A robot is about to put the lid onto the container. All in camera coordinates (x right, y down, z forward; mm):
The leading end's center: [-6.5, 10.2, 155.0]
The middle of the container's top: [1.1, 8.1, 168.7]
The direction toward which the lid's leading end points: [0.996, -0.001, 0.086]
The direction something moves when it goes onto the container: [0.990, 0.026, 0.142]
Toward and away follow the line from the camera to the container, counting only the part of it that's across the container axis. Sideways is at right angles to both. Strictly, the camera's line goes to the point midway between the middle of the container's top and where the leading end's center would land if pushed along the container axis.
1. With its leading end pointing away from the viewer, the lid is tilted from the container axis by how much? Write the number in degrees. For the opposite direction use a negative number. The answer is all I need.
-3
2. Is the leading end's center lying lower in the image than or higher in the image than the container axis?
lower
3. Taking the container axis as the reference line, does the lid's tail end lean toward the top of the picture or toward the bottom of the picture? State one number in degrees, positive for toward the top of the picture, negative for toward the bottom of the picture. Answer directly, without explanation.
-1
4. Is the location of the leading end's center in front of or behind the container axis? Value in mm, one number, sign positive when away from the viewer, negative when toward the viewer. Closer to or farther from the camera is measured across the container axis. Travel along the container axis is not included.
-12.4
